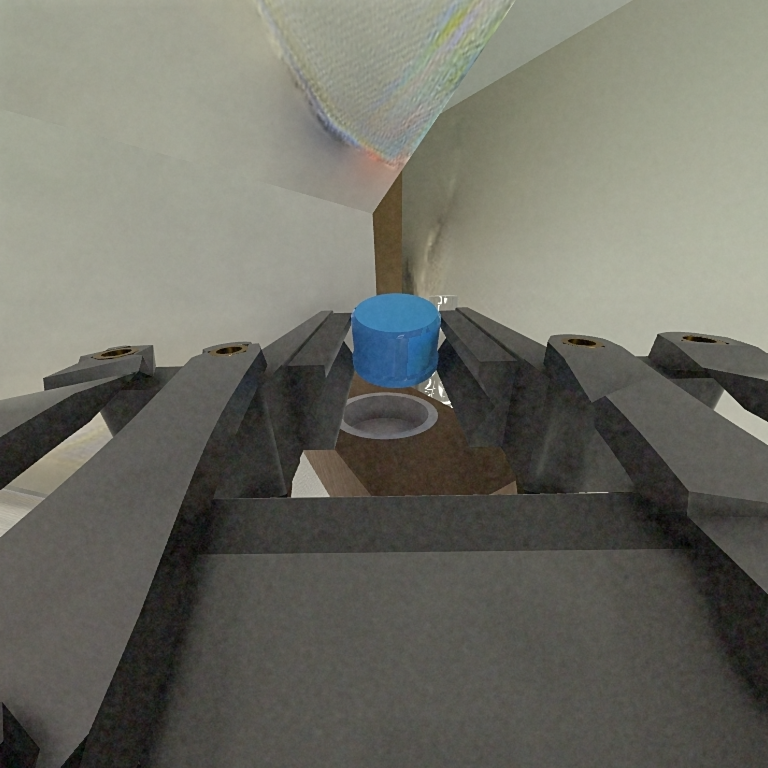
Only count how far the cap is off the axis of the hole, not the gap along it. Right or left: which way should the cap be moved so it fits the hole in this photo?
left

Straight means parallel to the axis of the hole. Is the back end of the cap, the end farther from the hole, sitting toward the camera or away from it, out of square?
Toward the camera

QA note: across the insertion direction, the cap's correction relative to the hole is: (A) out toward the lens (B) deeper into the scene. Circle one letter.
B
